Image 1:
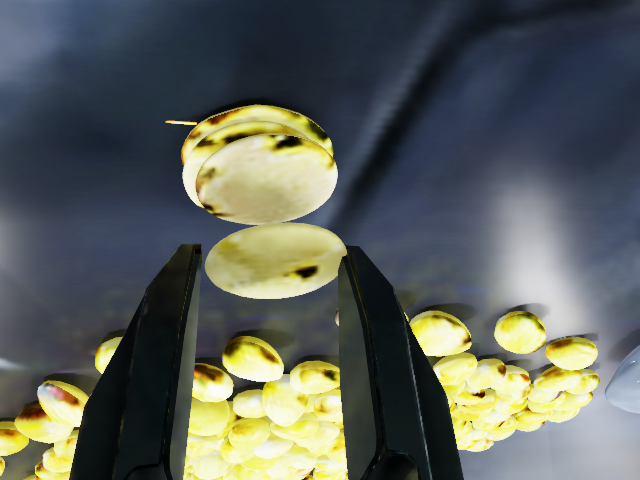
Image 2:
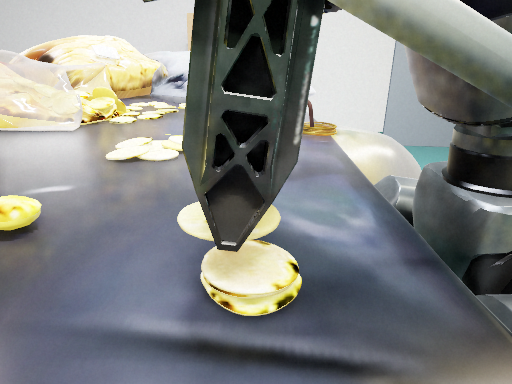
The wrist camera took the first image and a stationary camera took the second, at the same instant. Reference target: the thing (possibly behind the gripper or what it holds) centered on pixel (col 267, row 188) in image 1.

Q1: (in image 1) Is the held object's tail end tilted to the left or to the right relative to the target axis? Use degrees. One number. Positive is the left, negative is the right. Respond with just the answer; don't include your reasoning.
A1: 1

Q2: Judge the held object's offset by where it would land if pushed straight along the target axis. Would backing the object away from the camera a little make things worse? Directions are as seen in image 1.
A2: Yes

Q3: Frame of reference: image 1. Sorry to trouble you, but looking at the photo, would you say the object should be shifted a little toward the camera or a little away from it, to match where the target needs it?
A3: toward
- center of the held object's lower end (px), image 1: (276, 256)
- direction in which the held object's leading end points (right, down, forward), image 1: [-0.13, -0.85, 0.51]
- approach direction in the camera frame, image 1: [-0.14, -0.84, 0.52]
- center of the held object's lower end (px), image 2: (229, 221)
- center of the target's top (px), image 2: (250, 259)
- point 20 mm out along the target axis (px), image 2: (252, 205)
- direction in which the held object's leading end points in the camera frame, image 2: [-0.01, 0.94, 0.33]
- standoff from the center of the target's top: 0.015 m
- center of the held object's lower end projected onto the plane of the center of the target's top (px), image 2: (229, 261)
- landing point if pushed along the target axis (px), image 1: (270, 206)
